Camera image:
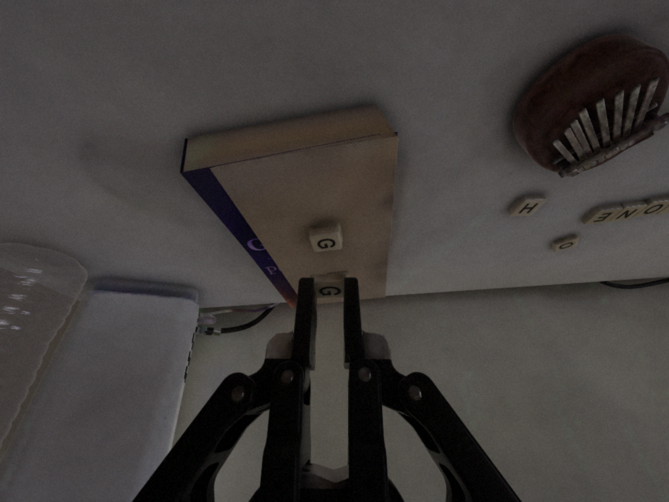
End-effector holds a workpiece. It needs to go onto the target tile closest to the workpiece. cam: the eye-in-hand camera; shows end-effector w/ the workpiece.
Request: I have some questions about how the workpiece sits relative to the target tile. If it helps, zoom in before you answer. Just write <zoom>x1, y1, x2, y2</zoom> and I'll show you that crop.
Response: <zoom>270, 200, 390, 320</zoom>
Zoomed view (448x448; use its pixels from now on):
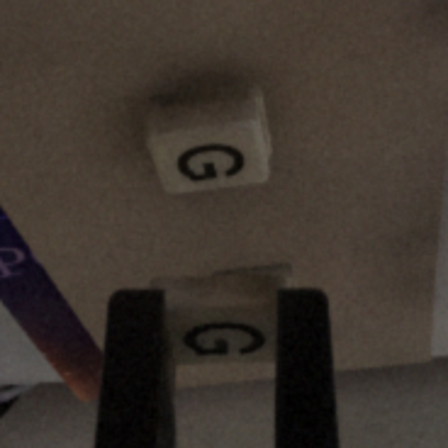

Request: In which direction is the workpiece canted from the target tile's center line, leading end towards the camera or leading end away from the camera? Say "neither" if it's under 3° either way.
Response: neither

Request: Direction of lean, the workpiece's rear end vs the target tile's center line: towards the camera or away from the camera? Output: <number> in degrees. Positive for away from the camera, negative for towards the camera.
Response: -1.8

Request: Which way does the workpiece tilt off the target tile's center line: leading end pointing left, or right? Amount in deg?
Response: Right, 3.8°

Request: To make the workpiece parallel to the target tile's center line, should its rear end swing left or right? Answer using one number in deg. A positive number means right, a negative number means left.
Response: 3.8

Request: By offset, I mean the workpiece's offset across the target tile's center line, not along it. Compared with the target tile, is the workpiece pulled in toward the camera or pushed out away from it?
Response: Pulled in

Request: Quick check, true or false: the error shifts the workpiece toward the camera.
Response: True

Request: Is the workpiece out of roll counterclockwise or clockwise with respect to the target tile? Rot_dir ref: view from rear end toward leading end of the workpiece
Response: Clockwise

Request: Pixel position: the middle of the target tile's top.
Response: x=209, y=161

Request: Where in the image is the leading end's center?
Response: x=221, y=307

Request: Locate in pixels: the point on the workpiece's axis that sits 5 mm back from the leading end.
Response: x=220, y=338

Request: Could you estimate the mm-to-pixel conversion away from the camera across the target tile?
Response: 3.3

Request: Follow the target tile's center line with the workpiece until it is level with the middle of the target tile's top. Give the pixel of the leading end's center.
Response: x=210, y=126

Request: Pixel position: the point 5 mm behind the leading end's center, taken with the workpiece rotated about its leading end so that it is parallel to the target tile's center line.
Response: x=223, y=338

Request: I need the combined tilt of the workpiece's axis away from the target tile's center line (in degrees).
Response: 4.2°
